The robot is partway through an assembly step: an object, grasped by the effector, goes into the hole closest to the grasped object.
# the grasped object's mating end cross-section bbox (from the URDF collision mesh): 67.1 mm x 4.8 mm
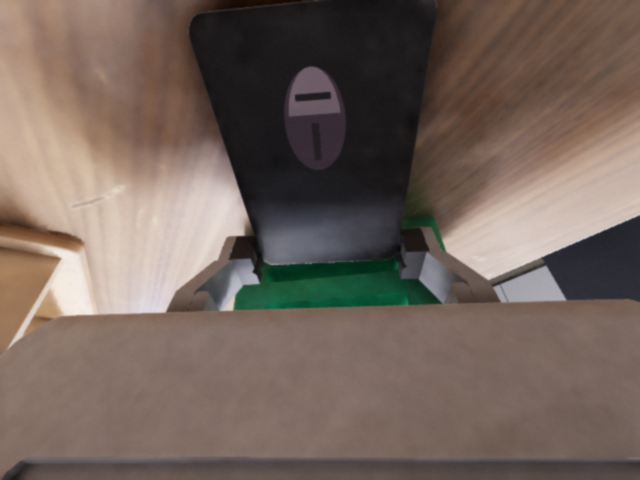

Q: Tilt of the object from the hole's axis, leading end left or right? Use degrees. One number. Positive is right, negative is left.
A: -5

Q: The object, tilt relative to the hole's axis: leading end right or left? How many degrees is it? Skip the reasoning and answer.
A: left, 5°

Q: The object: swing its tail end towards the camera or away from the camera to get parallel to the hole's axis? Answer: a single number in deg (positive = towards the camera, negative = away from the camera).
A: 11

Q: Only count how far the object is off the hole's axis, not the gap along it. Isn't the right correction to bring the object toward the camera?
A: No

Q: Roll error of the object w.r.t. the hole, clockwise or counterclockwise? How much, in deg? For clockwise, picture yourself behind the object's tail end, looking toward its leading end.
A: clockwise, 1°

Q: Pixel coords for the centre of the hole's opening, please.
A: (331, 268)

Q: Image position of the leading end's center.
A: (329, 260)

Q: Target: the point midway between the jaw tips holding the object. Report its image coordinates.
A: (327, 239)

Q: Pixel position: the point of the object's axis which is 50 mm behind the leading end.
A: (321, 172)

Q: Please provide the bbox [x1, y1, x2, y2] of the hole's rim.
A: [266, 255, 398, 282]

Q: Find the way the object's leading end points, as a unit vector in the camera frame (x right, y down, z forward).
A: [0.08, 0.72, 0.69]

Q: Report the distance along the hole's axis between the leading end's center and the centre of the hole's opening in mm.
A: 11.3 mm

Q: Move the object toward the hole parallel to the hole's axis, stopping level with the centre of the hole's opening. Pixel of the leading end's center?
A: (331, 271)

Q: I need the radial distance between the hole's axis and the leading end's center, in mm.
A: 1.5 mm
